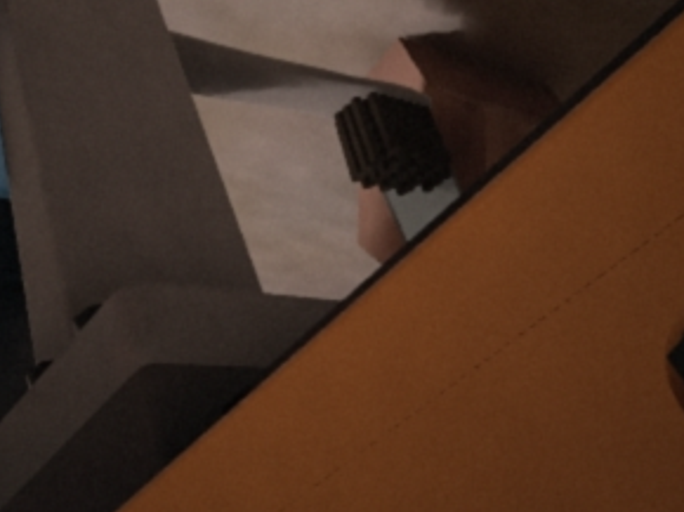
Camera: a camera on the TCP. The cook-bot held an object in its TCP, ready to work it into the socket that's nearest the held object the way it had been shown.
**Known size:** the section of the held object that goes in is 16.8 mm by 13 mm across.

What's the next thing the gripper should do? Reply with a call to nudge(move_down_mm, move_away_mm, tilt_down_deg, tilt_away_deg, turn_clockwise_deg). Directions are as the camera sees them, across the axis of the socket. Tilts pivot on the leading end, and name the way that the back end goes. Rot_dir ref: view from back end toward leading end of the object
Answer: nudge(7.2, 6.6, -1, 6, -7)

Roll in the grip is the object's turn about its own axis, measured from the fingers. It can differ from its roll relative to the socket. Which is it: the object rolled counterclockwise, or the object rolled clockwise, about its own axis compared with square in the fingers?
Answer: clockwise
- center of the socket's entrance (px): [417, 182]
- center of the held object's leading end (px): [431, 147]
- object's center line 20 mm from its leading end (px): [354, 128]
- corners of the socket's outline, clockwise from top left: [425, 116], [464, 199], [409, 251], [376, 168]
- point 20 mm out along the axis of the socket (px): [336, 164]
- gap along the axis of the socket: 4.4 mm
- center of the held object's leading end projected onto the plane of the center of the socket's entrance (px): [449, 151]
